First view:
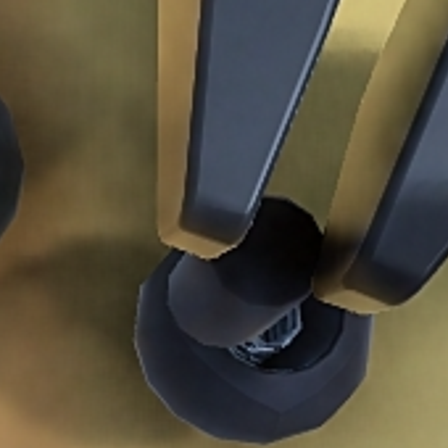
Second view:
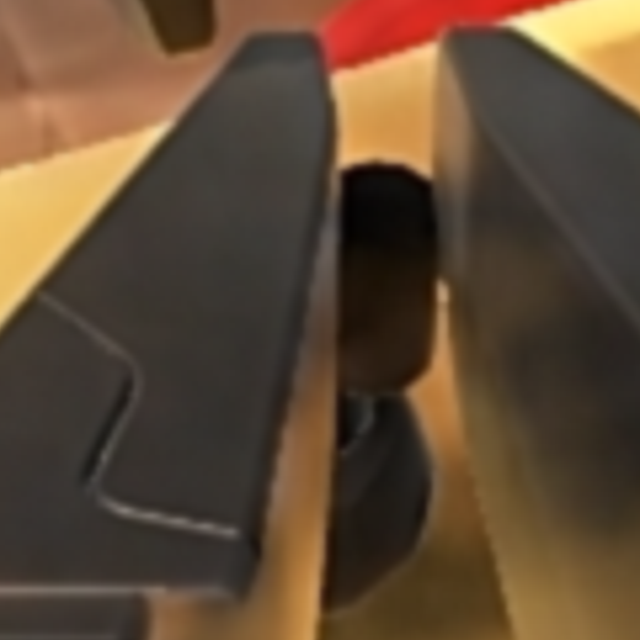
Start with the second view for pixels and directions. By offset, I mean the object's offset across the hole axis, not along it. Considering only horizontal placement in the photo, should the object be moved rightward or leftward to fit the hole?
It should be moved leftward.
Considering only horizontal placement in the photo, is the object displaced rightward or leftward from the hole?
It's displaced rightward.
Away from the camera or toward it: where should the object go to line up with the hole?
Toward it
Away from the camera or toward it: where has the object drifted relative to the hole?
Away from it
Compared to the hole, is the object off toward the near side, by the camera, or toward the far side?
Toward the far side, 1.8 mm.
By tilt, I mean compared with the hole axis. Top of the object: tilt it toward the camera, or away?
Away
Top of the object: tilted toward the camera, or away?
Toward
